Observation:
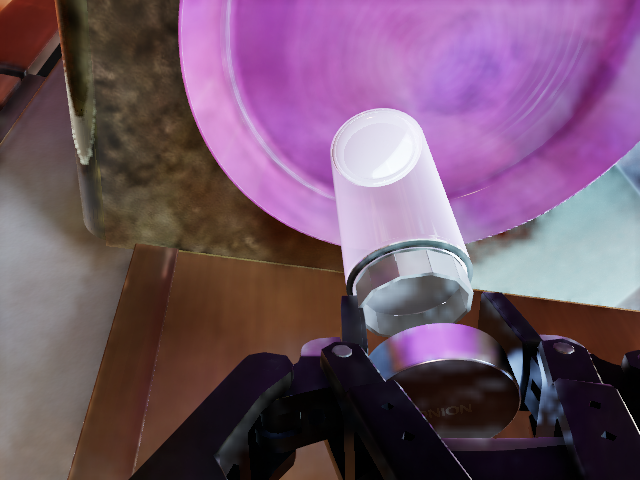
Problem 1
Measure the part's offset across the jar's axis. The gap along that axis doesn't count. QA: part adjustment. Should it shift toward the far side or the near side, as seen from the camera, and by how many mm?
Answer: Near side, 4.4 mm
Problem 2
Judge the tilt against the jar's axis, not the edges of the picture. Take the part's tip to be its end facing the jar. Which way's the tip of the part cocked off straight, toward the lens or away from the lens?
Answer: Away
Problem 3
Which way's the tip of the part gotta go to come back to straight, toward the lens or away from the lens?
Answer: Toward
